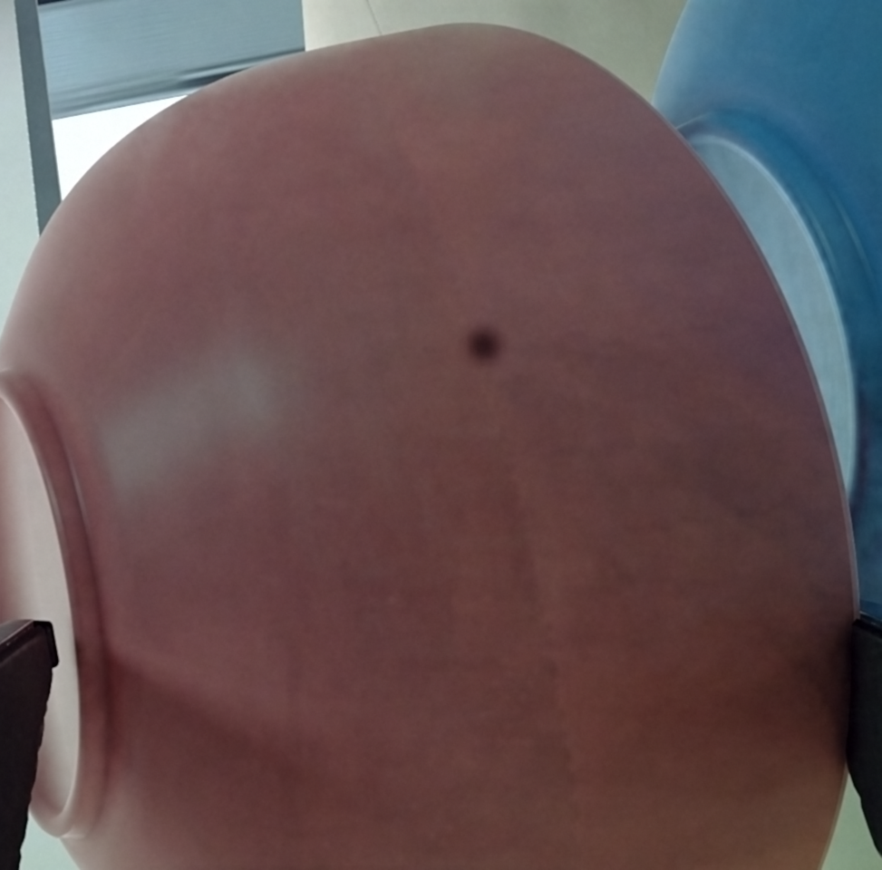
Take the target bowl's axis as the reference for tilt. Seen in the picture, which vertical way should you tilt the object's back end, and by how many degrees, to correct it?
Down, 3°
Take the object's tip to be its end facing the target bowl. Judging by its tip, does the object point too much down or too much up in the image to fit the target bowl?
down
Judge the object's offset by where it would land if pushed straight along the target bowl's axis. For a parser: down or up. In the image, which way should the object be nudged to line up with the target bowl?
up
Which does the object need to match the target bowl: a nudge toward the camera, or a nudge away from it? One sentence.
It needs a nudge toward the camera.
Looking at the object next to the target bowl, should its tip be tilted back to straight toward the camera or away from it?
Its tip should be tilted back toward the camera.
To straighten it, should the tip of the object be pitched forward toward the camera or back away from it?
The tip should be pitched forward toward the camera.
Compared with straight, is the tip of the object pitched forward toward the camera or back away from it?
The tip is pitched back away from the camera.
